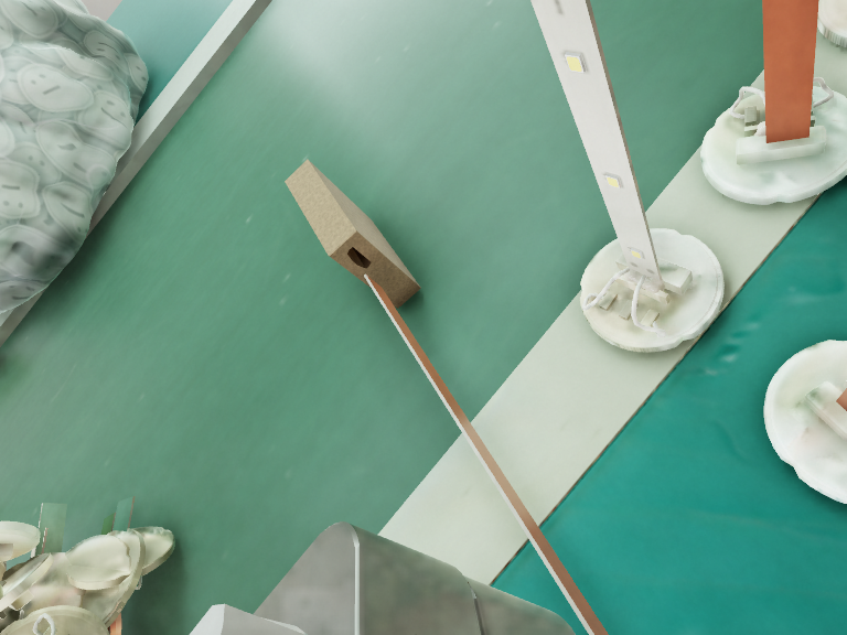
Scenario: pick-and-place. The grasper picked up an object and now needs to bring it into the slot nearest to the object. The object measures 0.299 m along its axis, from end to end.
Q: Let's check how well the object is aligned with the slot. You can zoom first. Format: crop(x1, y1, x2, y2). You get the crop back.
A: crop(320, 220, 450, 350)
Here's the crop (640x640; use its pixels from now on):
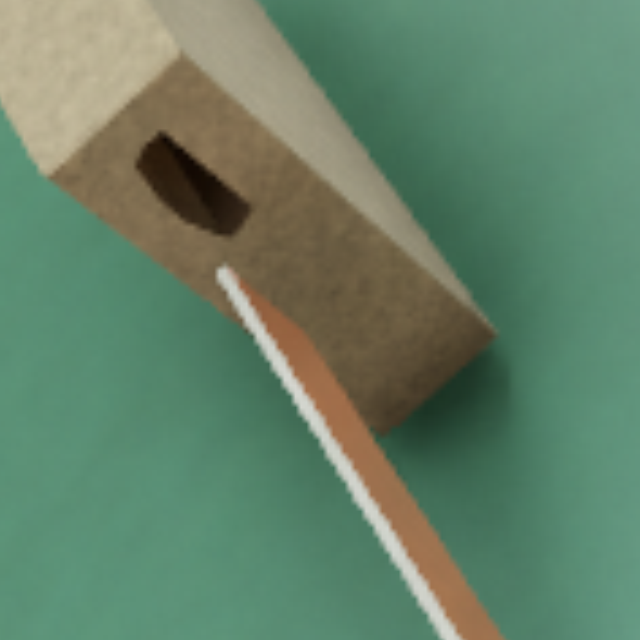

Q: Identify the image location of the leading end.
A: (260, 302)

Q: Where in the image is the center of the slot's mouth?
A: (190, 191)

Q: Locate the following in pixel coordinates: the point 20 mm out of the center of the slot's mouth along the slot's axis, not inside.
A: (298, 358)

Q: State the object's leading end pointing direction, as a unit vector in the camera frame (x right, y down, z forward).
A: [-0.41, -0.62, 0.67]

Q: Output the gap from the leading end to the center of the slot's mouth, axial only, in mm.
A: 10.5 mm

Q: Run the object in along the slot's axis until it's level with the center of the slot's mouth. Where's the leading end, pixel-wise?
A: (206, 217)

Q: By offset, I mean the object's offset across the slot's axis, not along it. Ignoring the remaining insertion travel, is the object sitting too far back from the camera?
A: Yes.

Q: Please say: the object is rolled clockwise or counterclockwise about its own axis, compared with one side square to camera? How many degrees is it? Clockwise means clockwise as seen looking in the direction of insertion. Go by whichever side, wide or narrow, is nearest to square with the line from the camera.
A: counterclockwise, 15°

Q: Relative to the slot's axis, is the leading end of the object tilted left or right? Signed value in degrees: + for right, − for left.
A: 1

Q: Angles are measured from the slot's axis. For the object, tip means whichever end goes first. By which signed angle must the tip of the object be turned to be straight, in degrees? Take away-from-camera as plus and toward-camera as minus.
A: -5°

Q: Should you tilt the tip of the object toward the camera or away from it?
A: toward

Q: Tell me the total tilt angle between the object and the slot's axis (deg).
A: 5°
